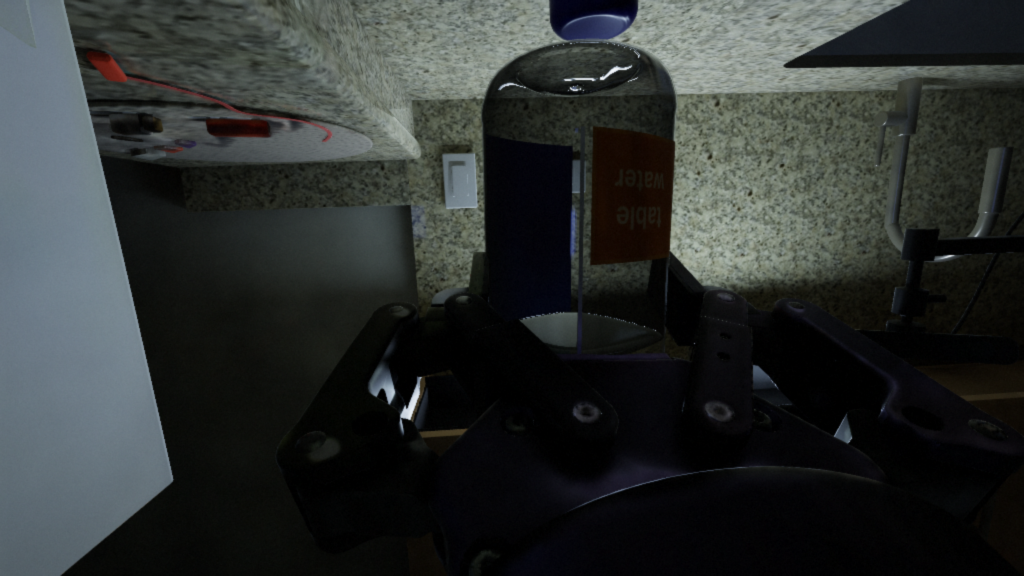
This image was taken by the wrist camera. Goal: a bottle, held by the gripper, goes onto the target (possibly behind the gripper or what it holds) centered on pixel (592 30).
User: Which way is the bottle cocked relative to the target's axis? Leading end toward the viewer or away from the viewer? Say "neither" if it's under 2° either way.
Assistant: neither

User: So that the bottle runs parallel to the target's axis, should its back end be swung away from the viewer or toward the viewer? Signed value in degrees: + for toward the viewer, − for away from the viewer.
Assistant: -1

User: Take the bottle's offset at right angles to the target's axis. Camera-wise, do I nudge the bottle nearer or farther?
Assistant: farther

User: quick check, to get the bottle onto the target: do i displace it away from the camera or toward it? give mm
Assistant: away from the camera, 2 mm

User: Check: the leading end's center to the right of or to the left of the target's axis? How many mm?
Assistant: Left, 6 mm

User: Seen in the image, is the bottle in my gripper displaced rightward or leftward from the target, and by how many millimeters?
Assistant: Leftward, 6 mm

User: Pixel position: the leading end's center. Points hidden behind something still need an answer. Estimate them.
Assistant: (576, 69)

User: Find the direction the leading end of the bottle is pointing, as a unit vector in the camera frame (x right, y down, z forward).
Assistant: [-0.01, -0.99, -0.17]

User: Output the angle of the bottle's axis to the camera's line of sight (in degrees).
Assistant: 71°

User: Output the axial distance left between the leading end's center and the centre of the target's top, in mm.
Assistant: 13 mm

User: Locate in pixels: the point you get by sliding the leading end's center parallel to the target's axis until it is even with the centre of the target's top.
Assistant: (576, 29)

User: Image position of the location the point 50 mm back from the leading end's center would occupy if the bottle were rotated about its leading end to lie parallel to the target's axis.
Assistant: (577, 210)

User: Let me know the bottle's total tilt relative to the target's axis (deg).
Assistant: 2°
